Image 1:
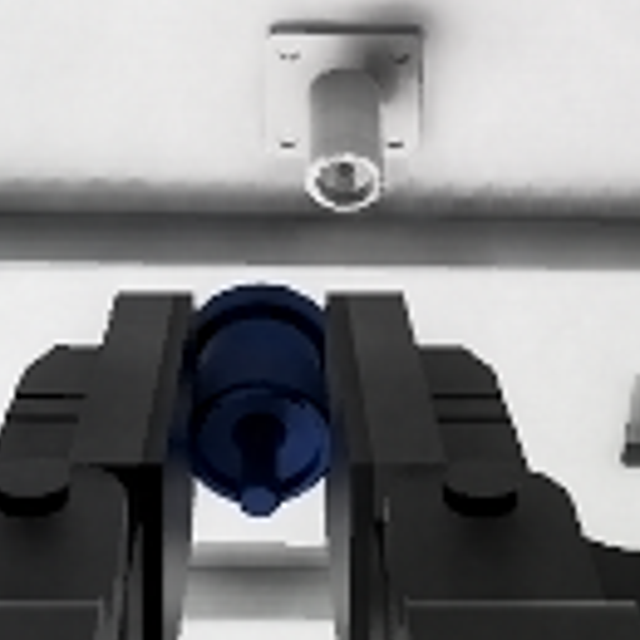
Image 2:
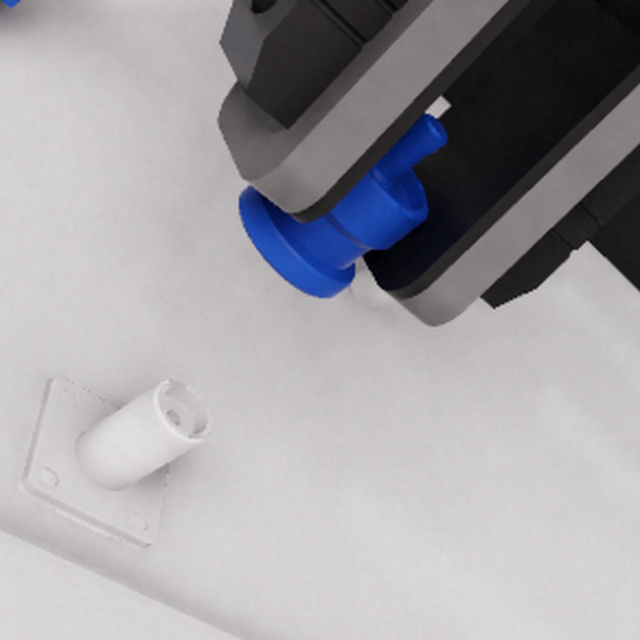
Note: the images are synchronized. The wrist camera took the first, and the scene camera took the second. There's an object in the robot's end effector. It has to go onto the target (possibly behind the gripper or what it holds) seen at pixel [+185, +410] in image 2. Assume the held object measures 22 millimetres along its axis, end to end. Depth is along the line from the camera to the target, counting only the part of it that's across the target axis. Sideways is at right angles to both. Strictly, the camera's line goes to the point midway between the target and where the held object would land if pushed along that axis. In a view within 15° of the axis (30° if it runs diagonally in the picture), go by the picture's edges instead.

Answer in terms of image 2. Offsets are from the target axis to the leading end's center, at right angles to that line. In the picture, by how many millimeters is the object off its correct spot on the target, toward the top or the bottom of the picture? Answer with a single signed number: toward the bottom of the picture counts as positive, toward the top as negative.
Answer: -9.0 mm
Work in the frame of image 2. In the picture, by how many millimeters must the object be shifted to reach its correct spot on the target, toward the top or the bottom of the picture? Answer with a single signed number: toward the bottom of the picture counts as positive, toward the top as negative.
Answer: +9.0 mm
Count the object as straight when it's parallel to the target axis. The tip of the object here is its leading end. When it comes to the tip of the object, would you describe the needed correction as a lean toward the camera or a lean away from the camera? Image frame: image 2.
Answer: Away
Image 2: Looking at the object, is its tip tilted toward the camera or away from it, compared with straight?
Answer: toward
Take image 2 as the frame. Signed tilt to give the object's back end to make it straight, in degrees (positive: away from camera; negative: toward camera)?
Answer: -9°
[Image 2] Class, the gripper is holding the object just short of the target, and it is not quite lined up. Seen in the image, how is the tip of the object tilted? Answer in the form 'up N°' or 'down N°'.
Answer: down 5°
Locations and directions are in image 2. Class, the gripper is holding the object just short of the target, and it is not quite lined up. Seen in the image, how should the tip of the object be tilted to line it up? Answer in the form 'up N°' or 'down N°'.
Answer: up 5°
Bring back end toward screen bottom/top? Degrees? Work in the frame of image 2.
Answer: Toward screen bottom, 5°
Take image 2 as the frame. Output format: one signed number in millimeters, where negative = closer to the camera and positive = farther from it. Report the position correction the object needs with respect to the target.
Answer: 2.0
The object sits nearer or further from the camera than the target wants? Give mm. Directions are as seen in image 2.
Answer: Nearer, 2.0 mm.
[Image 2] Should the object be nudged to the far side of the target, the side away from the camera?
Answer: Yes
